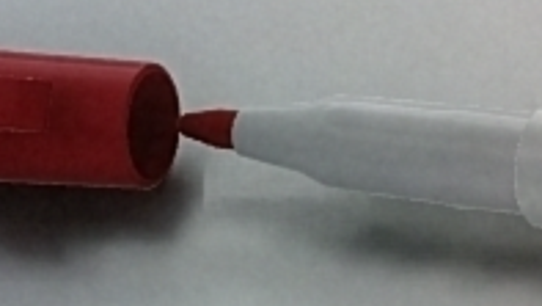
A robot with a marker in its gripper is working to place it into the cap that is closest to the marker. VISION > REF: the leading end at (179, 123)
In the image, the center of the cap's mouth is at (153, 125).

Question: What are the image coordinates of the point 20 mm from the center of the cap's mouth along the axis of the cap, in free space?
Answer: (364, 139)
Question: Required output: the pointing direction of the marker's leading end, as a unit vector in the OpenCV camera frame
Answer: [-0.85, -0.10, 0.52]
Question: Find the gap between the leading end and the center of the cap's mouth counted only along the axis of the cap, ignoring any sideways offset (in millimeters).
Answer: 3
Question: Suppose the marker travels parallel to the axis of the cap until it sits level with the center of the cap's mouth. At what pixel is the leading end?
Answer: (152, 122)
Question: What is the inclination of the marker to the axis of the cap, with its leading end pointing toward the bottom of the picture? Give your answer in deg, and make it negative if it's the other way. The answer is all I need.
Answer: -2
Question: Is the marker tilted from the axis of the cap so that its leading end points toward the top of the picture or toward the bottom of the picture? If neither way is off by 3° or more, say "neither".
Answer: neither
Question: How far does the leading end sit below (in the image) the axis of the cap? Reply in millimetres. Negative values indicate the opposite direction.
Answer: 0
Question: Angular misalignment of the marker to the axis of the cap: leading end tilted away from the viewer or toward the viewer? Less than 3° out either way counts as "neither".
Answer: Away
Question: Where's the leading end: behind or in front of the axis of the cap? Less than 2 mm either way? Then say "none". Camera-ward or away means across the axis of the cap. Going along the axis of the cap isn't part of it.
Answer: none
